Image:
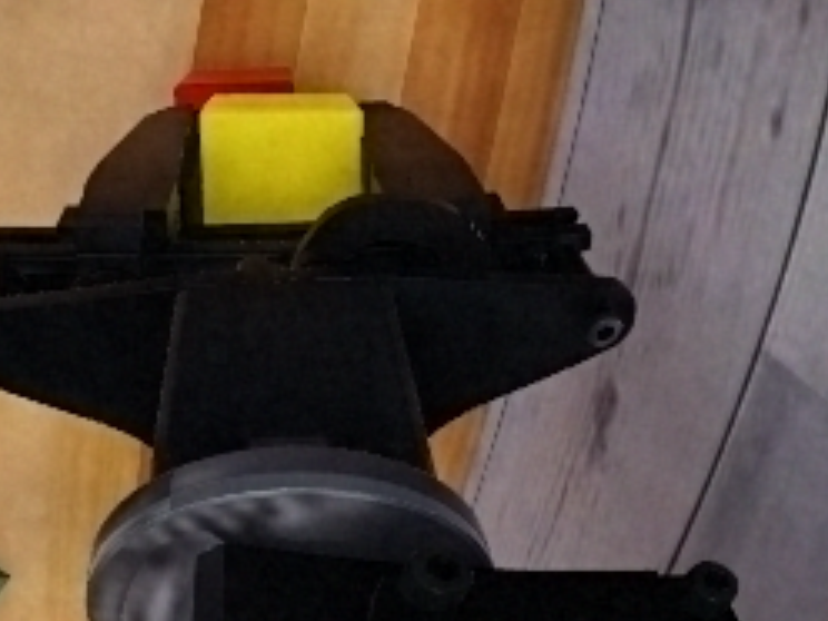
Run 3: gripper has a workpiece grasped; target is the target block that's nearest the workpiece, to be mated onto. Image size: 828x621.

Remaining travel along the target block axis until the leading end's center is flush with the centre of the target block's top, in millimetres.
Unclear from nearly end-on: about 7 to 29 mm. A look from the side would help.

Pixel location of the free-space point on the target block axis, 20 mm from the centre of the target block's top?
(231, 161)

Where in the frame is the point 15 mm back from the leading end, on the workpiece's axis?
(281, 174)

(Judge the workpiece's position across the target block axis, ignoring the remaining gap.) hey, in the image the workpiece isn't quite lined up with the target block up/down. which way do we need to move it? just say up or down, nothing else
down

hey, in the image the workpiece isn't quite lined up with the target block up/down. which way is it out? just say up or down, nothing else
up

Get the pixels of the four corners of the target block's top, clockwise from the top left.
(173, 85), (293, 81), (298, 196), (180, 200)

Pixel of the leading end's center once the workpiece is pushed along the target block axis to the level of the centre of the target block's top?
(280, 136)

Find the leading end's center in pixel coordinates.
(280, 161)

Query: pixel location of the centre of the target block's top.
(236, 141)

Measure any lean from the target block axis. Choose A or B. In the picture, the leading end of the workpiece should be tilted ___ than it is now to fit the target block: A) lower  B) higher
B

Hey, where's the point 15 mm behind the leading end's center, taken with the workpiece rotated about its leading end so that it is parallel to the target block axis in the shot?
(280, 179)
